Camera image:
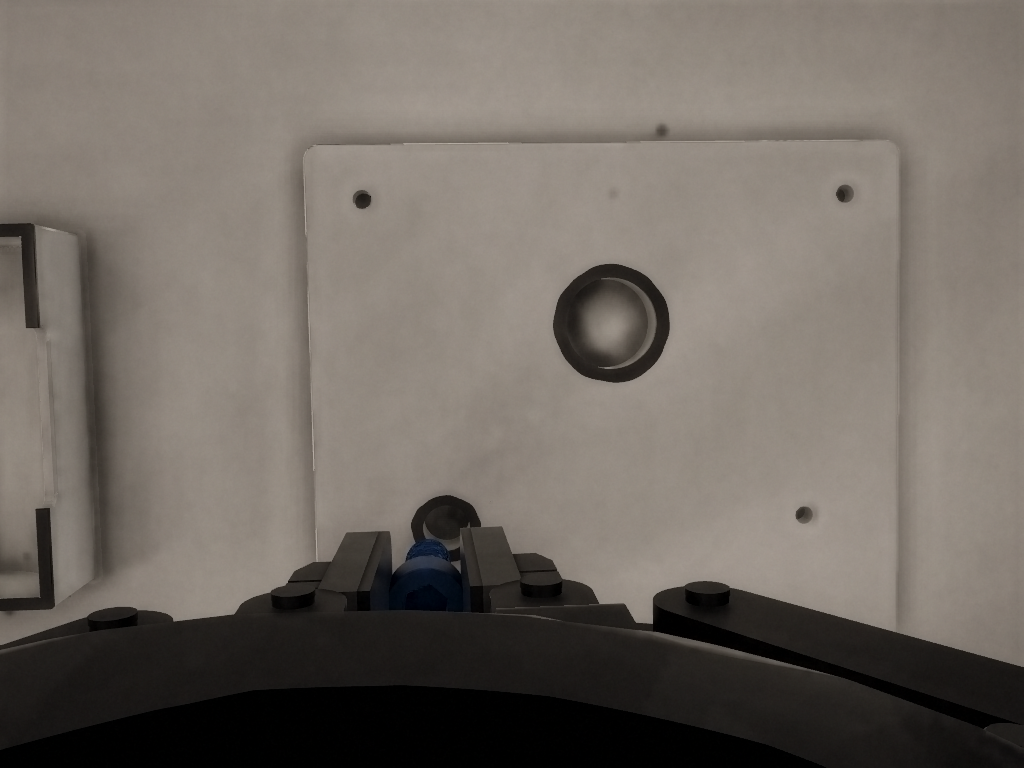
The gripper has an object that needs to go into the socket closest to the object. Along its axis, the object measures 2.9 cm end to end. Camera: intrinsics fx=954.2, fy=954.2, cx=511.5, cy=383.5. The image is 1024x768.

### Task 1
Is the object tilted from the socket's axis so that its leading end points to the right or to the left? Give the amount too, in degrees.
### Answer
1° left
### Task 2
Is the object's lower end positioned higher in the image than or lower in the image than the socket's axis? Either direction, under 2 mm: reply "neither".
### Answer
Lower
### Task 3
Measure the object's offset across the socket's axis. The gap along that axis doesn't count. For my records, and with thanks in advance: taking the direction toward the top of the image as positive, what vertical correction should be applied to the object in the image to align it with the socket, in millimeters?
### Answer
+4.8 mm
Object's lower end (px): [428, 560]
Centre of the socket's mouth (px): [446, 528]
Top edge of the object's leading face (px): [428, 538]
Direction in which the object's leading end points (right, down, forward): [-0.08, -0.07, 0.99]
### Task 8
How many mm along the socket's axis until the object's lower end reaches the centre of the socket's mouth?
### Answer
Hard to tell when looking along the axis: about 0 to 14 mm. A look from the side would help.
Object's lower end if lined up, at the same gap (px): [446, 534]
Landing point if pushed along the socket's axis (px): [429, 554]
